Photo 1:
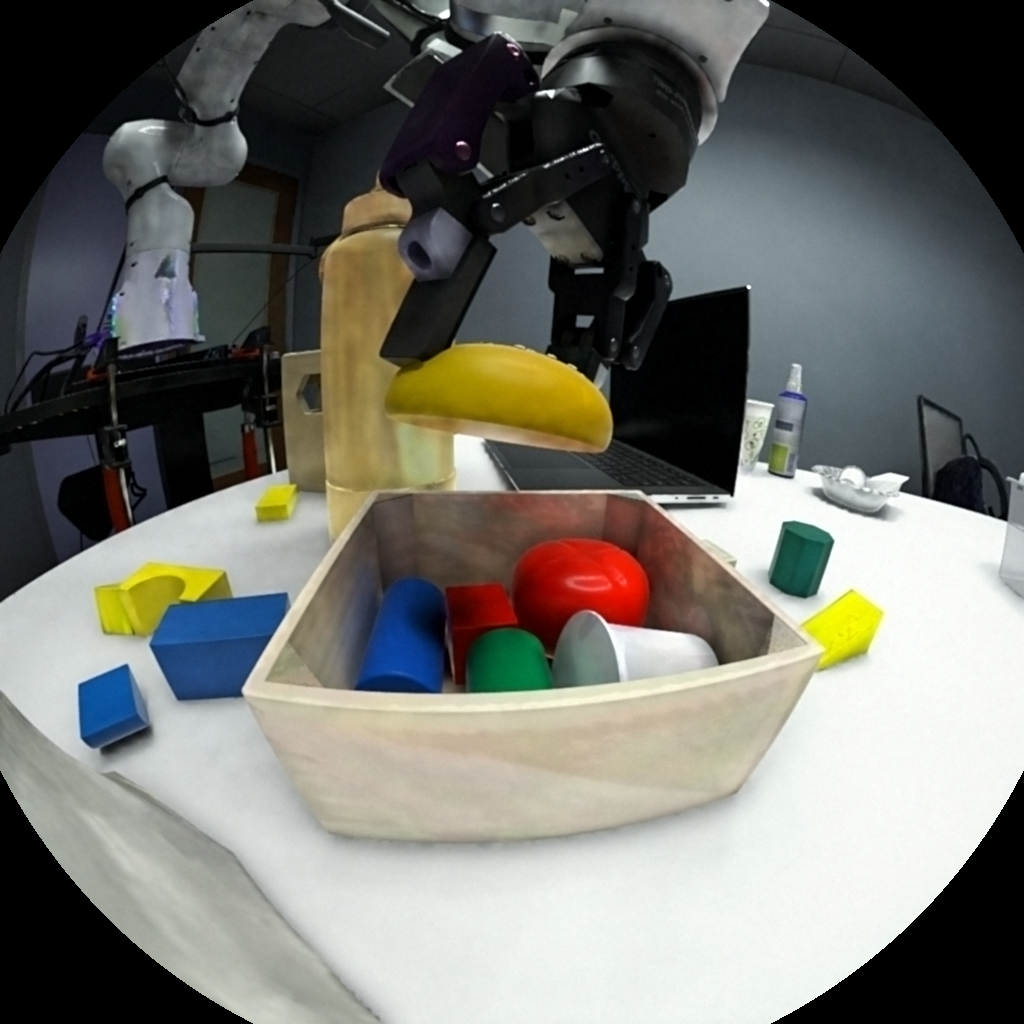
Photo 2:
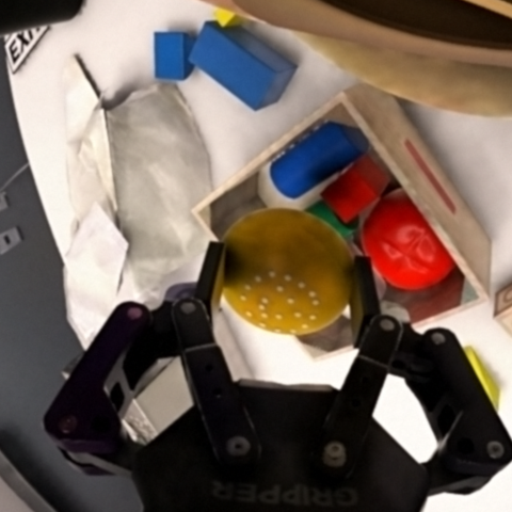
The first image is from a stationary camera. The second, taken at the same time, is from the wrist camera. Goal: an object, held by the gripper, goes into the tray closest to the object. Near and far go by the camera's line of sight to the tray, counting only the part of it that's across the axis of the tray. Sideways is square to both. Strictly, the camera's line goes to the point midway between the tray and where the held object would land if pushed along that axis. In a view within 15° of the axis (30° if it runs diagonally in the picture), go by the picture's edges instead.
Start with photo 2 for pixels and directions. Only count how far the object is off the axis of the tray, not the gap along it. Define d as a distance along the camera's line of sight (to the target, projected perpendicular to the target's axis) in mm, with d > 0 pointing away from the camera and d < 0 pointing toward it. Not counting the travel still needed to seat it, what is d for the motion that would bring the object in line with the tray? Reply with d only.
7
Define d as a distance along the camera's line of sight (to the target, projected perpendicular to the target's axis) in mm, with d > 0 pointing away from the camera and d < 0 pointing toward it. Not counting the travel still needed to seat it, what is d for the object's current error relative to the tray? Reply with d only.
-7
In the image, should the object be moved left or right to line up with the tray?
Right
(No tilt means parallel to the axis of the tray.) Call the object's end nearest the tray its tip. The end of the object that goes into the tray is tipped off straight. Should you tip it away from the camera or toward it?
toward
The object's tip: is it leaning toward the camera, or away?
away
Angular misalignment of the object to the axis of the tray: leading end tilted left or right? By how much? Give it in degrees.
12° left
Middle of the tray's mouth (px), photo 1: (533, 549)
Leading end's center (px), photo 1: (495, 434)
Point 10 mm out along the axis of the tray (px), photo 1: (534, 520)
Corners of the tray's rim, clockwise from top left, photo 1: (379, 492), (636, 493), (809, 644), (263, 681)
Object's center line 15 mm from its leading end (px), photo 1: (503, 384)
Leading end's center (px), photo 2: (286, 268)
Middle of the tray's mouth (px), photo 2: (325, 254)
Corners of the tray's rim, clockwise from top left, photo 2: (197, 212), (342, 99), (479, 297), (314, 358)
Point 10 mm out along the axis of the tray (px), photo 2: (318, 263)
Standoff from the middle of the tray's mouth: 3.6 cm
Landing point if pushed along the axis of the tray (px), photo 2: (315, 234)
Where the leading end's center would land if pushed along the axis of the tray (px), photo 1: (492, 546)
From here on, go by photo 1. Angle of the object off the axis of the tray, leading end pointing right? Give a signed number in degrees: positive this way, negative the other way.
-7
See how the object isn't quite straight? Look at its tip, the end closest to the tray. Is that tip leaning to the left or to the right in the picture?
Left
